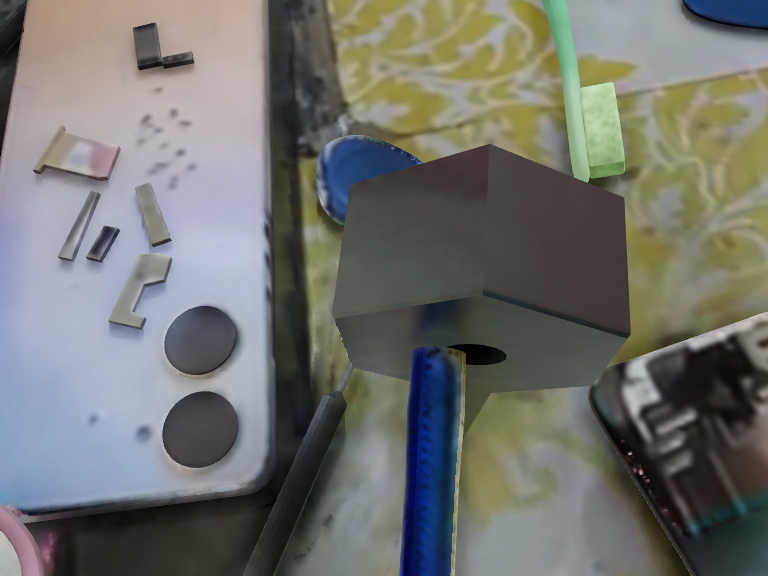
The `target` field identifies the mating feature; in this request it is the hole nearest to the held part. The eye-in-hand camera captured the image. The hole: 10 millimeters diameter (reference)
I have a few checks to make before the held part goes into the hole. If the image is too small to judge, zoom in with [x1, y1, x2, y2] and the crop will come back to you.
[320, 280, 580, 540]
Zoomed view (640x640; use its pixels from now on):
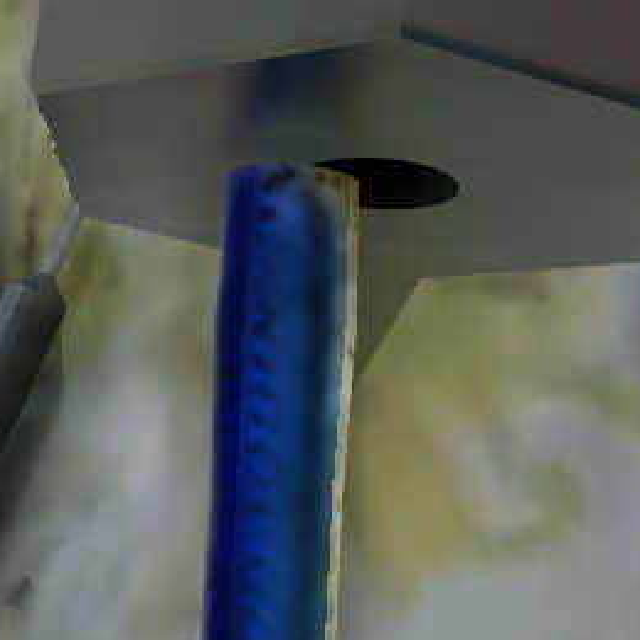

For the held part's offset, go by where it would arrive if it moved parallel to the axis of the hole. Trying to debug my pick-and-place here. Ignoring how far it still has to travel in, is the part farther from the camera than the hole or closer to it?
Closer

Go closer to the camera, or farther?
Farther.
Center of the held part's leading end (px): [293, 180]

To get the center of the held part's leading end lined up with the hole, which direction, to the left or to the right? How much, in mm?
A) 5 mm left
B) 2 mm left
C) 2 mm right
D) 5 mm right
D
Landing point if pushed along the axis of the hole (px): [294, 159]
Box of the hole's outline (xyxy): [297, 157, 459, 209]
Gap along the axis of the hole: 1 mm

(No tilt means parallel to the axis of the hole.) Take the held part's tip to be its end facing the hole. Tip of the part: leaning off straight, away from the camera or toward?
Toward

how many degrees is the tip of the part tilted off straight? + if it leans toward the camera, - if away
+5°
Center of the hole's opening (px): [377, 184]
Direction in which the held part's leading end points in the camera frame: [0.08, -0.94, 0.33]
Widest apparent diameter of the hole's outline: 162 px
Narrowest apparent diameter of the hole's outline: 51 px
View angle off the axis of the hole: 71°
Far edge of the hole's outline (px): [374, 209]
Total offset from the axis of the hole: 6 mm
